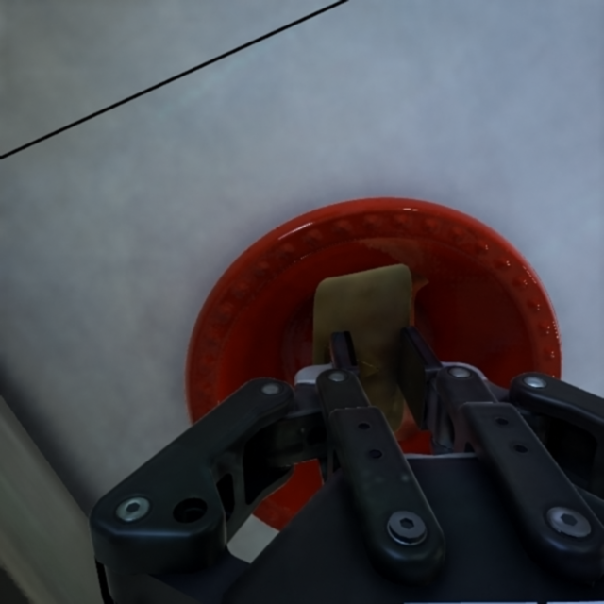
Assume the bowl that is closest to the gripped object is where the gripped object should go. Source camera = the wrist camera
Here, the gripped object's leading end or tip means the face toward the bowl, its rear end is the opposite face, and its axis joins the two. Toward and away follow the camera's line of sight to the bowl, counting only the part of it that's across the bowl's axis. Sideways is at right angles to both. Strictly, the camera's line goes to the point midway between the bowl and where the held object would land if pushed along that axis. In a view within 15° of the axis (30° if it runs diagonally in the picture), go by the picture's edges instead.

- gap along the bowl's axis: 3.4 mm
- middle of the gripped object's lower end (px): (360, 353)
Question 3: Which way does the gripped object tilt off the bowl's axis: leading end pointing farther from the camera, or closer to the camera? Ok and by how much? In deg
closer, 3 degrees
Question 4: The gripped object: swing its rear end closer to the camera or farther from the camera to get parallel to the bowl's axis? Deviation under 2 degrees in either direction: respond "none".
closer
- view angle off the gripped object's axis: 27 degrees
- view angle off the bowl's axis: 29 degrees
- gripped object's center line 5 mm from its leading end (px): (362, 358)
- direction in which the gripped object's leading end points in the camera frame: [-0.07, -0.31, 0.95]
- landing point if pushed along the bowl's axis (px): (358, 349)
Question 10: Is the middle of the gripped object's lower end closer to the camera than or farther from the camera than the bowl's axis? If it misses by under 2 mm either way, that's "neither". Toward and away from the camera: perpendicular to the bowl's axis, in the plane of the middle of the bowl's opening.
closer
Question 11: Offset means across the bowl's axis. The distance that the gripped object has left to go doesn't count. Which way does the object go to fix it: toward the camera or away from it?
Away from the camera, 20.6 mm.
